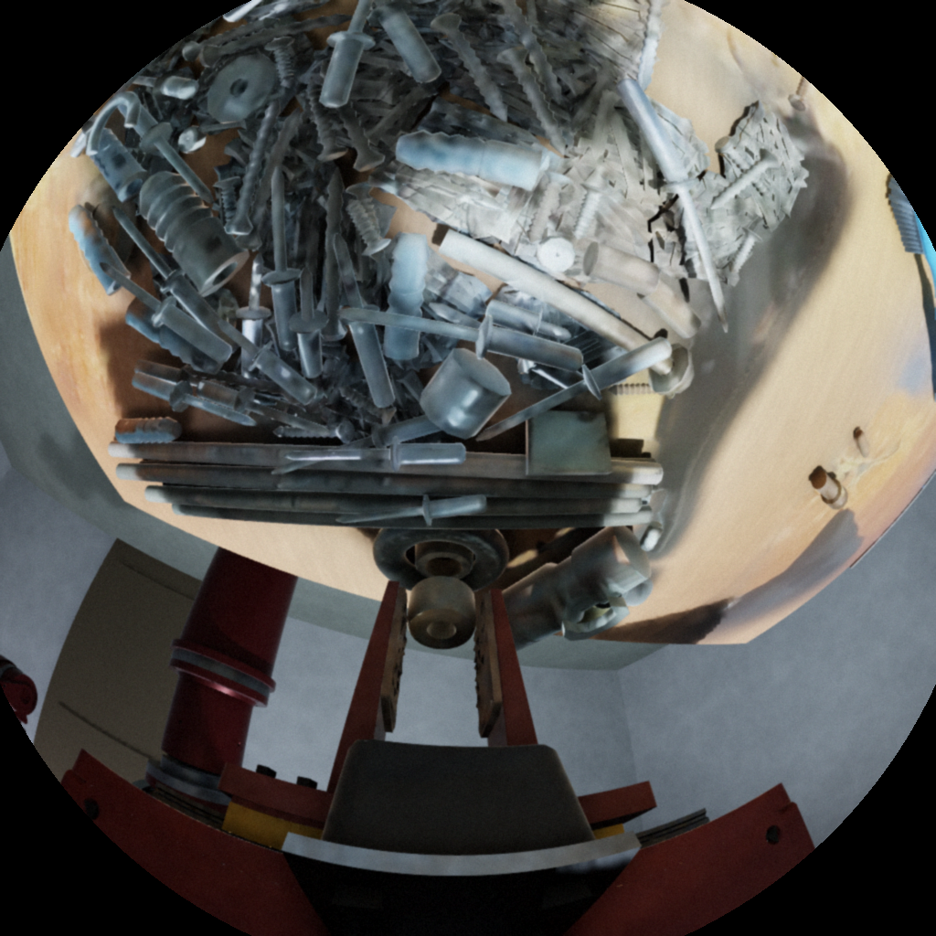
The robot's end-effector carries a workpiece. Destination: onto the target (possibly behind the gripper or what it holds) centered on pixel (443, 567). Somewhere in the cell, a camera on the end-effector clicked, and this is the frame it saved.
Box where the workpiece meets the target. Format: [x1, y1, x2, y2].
[370, 500, 540, 670]
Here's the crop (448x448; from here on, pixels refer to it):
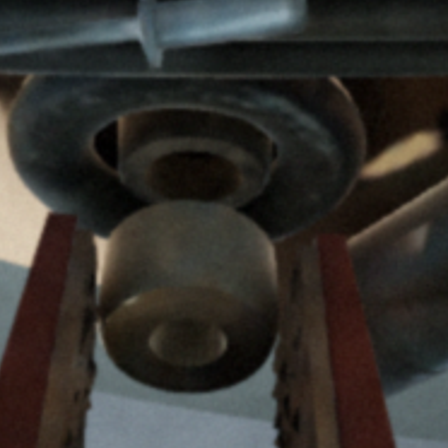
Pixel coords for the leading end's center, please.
(189,264)
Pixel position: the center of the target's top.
(193,178)
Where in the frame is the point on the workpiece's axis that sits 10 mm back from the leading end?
(188,319)
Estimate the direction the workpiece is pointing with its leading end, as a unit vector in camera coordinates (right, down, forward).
[-0.04, -0.39, 0.92]
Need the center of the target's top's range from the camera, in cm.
13.5 cm
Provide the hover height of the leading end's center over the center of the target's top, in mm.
15 mm
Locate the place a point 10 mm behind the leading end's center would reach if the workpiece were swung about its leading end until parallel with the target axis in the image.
(187,332)
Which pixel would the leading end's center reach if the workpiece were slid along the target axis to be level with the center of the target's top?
(192,169)
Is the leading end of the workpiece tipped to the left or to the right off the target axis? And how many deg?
Left, 1 degree
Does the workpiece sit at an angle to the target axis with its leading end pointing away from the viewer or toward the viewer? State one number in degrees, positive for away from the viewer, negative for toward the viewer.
18
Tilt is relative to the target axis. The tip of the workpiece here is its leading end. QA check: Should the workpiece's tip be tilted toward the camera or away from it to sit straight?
The tip should be tilted 18° toward the camera.
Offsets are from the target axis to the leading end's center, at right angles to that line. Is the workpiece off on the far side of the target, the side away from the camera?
No
